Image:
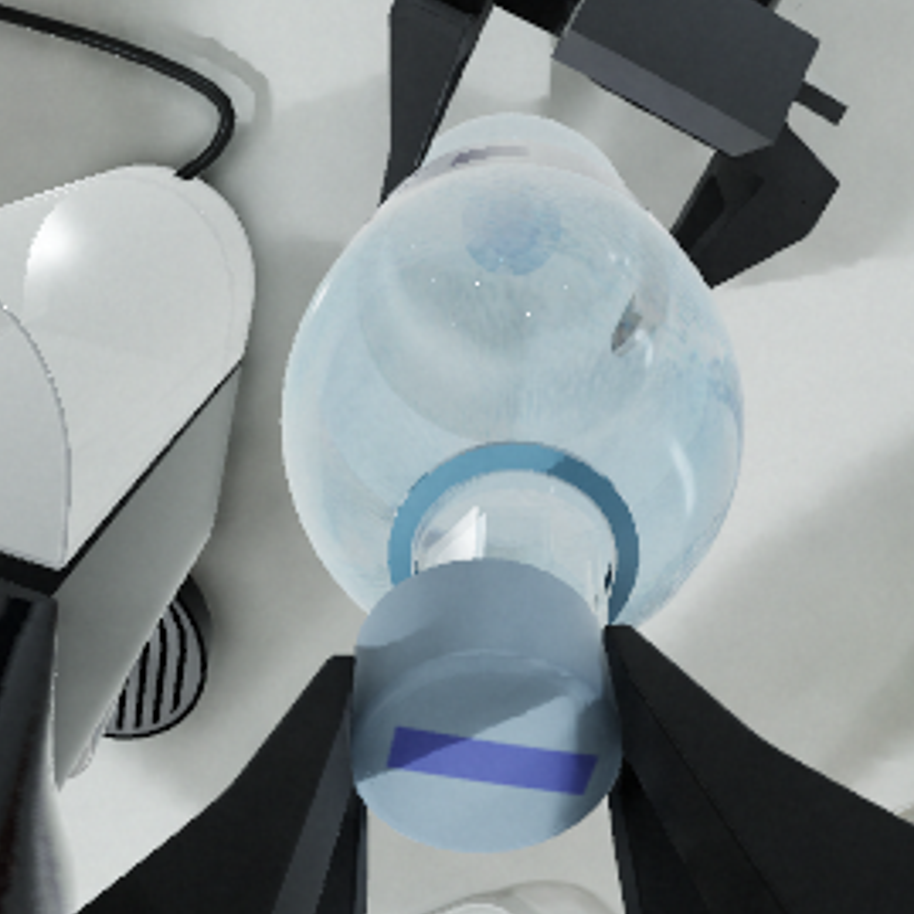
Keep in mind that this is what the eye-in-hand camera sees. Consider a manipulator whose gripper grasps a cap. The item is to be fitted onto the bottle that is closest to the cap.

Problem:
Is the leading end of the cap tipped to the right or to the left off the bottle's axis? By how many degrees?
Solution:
Left, 4°

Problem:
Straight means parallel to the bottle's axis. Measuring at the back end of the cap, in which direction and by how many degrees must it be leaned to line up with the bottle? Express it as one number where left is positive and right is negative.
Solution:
+4°

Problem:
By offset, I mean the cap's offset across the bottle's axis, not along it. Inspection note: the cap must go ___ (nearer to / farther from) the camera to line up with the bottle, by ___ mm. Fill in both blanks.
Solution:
Nearer to, 2 mm

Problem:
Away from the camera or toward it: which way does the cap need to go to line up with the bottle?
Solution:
toward

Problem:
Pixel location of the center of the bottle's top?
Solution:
(513, 639)

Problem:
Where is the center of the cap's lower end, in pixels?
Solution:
(480, 665)

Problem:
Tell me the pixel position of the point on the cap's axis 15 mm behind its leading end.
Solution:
(486, 751)

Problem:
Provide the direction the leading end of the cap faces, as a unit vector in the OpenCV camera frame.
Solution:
[-0.01, -0.30, 0.95]

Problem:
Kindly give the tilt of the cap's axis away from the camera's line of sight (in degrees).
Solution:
36°

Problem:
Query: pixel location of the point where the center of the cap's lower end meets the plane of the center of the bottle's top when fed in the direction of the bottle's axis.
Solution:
(480, 655)
